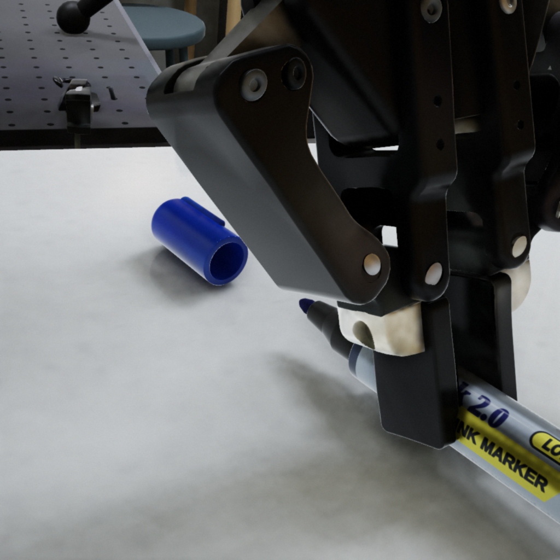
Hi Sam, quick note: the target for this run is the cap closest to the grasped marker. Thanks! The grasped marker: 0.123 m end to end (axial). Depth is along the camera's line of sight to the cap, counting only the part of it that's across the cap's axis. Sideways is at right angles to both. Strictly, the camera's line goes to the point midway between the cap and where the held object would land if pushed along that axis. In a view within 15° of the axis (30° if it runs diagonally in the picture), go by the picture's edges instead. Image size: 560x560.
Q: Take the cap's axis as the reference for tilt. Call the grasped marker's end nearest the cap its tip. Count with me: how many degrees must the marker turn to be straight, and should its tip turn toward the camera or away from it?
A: 2 degrees, toward the camera.

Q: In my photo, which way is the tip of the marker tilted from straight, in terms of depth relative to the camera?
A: Away from the camera

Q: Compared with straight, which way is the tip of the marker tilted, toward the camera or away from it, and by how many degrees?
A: Away from the camera, 2°

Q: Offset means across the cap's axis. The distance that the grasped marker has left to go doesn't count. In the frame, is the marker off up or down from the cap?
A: up

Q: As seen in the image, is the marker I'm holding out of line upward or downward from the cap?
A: upward

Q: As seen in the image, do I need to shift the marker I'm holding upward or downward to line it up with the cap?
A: downward
